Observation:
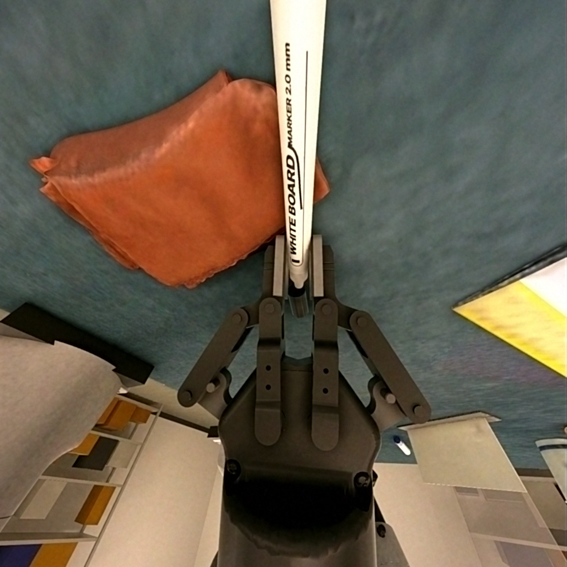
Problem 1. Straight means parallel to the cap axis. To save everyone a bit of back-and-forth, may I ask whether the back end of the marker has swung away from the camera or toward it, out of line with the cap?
Toward

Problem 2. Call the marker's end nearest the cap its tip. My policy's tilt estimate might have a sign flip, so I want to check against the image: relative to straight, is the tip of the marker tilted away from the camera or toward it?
The tip is tilted away from the camera.

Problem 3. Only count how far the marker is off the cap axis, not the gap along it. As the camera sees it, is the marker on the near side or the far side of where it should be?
the near side

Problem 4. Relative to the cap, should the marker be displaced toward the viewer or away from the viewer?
Away from the viewer

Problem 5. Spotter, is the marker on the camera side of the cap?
Yes

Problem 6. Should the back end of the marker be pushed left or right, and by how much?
Left, 6°

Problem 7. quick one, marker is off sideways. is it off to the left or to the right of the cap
to the right

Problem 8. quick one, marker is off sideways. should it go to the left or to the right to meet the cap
to the left
